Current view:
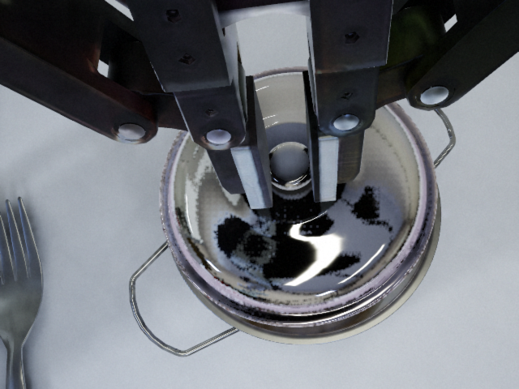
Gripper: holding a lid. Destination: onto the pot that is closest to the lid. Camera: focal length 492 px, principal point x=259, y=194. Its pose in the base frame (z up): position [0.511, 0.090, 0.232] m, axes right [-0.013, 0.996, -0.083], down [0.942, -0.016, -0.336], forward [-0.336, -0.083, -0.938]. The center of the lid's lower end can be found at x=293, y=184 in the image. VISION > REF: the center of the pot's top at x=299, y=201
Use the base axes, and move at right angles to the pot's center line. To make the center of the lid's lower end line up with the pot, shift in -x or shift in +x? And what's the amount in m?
+x, 0.005 m

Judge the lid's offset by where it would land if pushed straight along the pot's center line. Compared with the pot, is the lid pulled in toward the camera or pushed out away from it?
Pushed out

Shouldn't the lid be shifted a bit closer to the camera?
Yes
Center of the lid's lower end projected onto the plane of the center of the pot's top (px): x=293, y=189

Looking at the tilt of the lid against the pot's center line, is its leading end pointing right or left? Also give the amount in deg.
Right, 2°

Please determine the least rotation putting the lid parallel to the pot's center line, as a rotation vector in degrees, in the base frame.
[-2, 0, 0]
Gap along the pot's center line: 0.004 m

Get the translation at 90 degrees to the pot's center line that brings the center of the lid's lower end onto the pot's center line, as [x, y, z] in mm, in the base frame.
[4.7, 2.1, 0.0]
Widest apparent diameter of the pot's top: 277 px
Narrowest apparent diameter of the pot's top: 260 px
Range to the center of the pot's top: 17.3 cm
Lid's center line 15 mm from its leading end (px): x=290, y=167
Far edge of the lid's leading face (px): x=289, y=67
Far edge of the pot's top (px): x=294, y=82
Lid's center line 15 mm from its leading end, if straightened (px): x=292, y=168

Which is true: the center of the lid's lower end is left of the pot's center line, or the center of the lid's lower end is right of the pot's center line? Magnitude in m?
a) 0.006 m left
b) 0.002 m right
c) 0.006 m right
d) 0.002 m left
d

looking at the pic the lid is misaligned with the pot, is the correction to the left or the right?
to the right
